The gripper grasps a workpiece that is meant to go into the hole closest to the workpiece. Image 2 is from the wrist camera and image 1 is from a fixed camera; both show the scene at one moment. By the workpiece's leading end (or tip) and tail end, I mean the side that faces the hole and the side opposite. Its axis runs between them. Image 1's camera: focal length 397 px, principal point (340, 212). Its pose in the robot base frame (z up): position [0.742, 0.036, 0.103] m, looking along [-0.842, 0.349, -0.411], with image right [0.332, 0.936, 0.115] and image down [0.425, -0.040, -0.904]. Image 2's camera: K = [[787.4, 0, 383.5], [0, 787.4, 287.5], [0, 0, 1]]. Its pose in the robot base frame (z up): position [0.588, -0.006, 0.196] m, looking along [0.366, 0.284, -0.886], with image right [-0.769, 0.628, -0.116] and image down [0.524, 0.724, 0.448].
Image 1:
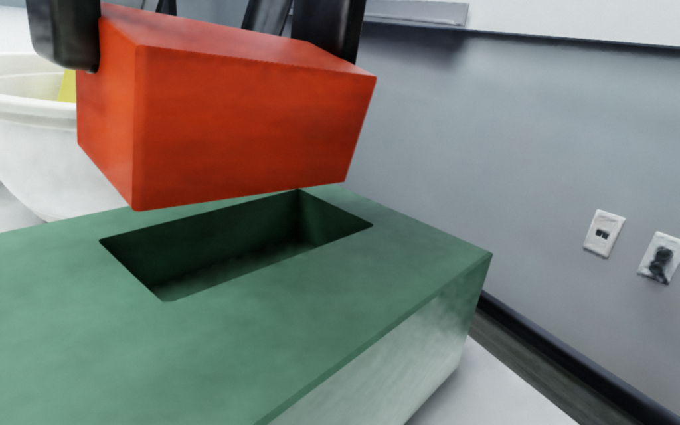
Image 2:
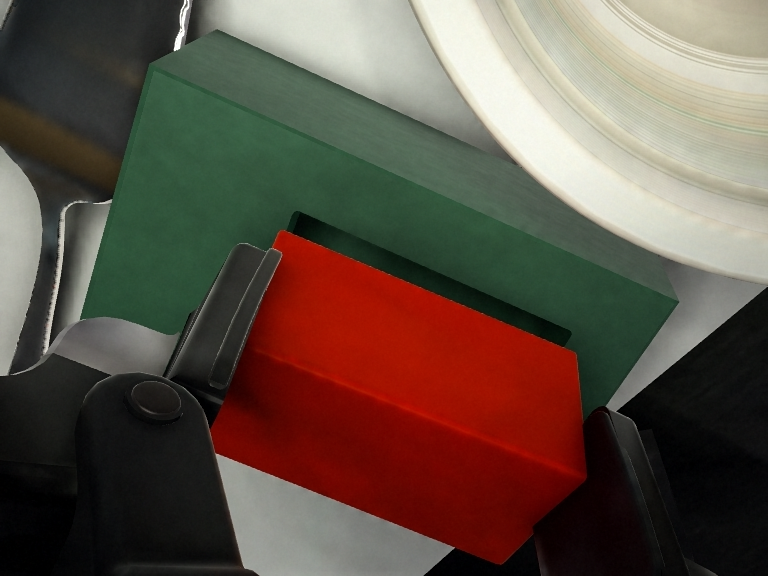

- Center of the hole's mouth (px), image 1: (252, 231)
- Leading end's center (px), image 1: (229, 166)
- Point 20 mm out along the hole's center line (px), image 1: (254, 156)
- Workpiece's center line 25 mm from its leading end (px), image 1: (248, 65)
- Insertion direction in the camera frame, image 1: [-0.11, 0.90, 0.41]
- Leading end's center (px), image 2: (401, 342)
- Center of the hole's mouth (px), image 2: (403, 335)
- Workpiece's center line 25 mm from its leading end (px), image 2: (382, 446)
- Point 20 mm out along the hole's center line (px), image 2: (393, 389)
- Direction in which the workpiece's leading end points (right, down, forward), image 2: [0.14, -0.62, 0.77]
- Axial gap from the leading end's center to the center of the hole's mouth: 15.5 mm
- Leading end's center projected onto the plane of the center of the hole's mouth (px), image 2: (409, 303)
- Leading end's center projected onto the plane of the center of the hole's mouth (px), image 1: (229, 222)
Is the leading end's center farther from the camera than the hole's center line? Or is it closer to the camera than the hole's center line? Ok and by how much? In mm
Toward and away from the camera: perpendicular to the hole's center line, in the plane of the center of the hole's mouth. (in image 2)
Closer, 7.6 mm
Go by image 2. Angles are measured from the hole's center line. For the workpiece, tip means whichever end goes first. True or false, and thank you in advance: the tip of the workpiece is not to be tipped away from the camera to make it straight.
False
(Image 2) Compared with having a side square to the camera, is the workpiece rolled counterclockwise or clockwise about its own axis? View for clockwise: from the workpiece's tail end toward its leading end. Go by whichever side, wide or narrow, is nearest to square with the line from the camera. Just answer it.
Clockwise
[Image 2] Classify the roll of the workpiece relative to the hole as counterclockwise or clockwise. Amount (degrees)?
Clockwise, 1.3°
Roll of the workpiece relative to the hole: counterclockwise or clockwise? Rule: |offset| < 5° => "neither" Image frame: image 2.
neither
